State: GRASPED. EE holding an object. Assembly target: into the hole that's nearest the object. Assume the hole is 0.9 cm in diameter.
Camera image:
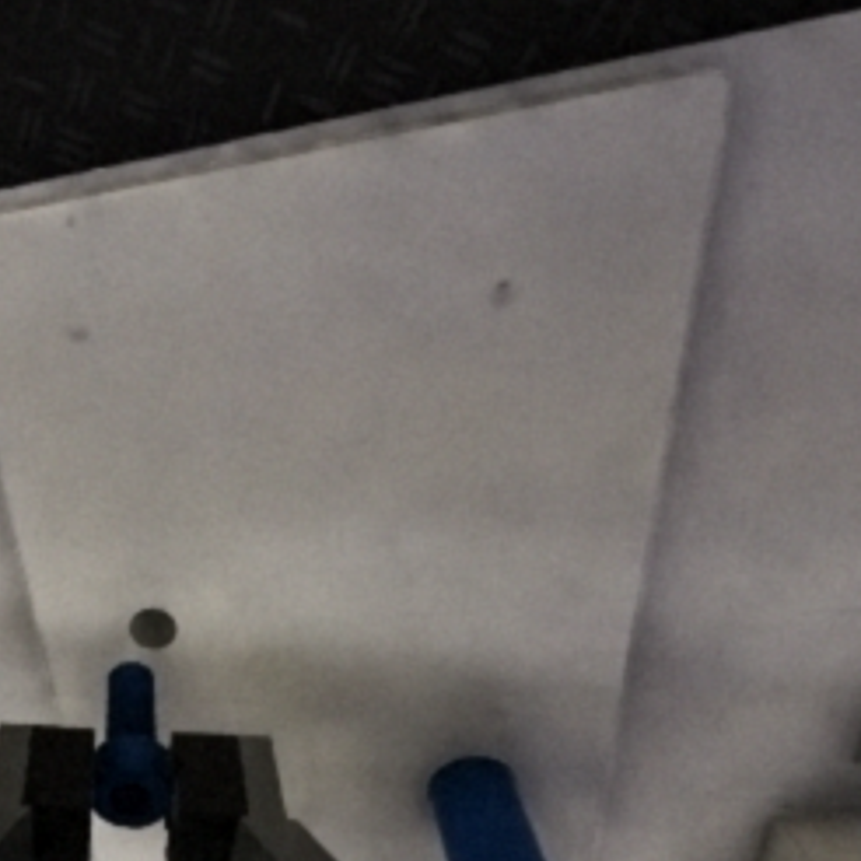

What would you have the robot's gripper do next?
Tilt the object's rear end 7° left and 3° to the near side, pivoting on its leading end. Shift the object 2 mm right. Then slide it straight in.
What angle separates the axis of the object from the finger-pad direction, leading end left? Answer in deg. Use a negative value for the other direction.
0
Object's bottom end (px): (130,679)
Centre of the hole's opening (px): (152,629)
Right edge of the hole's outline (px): (176,633)
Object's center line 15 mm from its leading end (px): (131,739)
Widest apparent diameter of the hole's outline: 47 px
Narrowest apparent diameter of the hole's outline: 39 px
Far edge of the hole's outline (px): (149,648)
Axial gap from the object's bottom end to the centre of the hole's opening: 16 mm
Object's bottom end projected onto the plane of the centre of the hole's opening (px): (140,629)
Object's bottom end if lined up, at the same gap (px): (144,679)
